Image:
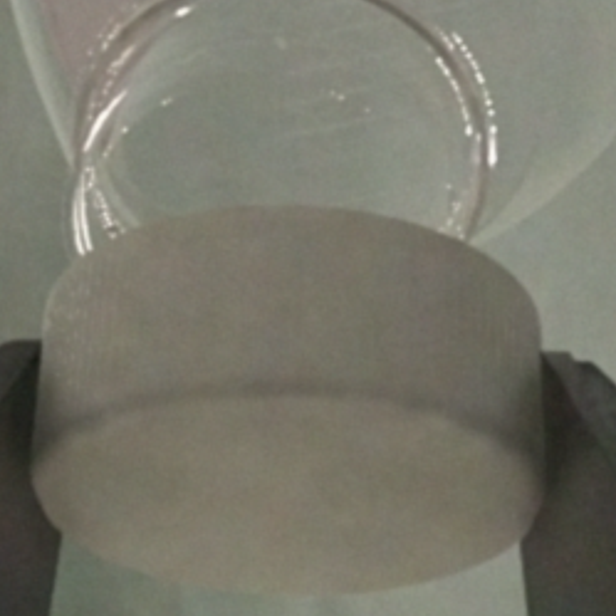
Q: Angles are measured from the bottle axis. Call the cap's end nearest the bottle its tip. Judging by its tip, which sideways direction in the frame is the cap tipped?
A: Left
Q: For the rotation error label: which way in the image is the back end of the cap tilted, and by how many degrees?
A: Right, 6°
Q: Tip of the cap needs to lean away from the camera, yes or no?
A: Yes
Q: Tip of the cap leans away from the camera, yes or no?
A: No
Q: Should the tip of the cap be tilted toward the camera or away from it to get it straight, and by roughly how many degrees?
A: Away from the camera, 26°
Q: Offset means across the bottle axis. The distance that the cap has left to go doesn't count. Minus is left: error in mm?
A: 3.7 mm
